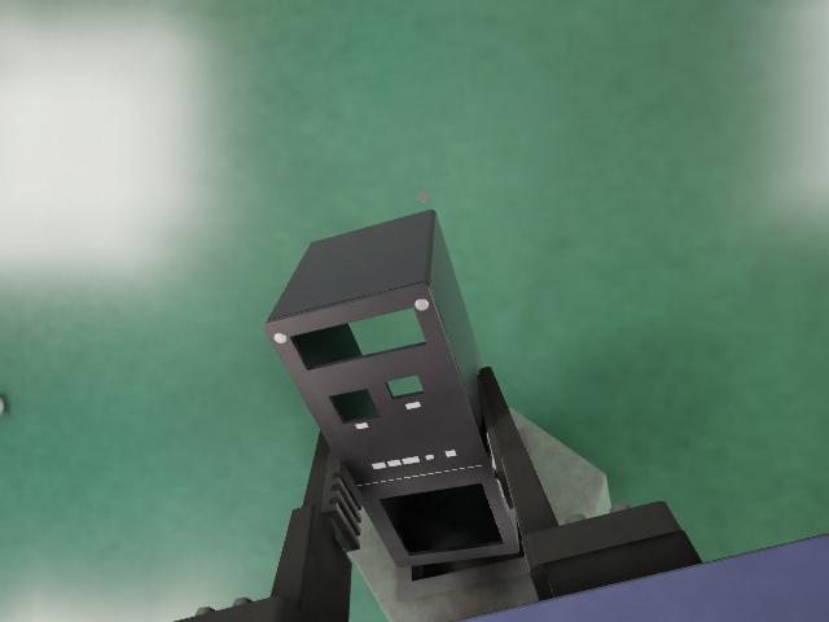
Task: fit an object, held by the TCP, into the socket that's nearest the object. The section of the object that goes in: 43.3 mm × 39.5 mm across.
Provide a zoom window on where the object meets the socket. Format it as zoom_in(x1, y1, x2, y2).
zoom_in(220, 120, 710, 610)
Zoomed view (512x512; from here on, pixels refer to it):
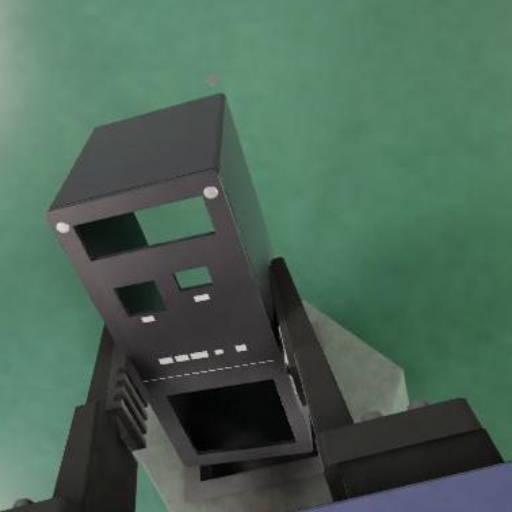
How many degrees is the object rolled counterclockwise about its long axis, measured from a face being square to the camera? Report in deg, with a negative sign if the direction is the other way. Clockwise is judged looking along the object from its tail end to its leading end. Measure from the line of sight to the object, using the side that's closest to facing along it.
-18.5
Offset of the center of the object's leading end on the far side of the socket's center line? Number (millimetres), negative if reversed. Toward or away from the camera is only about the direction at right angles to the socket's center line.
-0.6
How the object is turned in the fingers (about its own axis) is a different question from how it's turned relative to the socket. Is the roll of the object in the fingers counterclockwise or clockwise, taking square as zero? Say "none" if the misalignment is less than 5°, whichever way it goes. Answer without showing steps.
clockwise
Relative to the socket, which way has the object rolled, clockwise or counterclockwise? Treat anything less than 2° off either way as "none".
clockwise
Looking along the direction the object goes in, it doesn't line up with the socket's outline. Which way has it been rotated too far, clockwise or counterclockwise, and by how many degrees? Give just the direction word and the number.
clockwise 5.8
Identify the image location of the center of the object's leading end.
[247, 398]
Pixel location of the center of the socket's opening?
[258, 402]
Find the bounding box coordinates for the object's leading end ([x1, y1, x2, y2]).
[184, 339, 314, 468]
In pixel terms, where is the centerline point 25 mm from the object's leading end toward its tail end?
[226, 346]
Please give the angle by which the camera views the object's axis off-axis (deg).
40.1°
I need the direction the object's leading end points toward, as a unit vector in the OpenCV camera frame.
[0.30, 0.82, 0.49]
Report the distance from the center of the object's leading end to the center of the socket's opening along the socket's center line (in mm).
4.5 mm
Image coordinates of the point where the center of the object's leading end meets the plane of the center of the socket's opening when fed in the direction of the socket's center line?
[250, 406]
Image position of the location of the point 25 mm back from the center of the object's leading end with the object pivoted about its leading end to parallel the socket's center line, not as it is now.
[226, 347]
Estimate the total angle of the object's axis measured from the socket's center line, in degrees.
1.0°
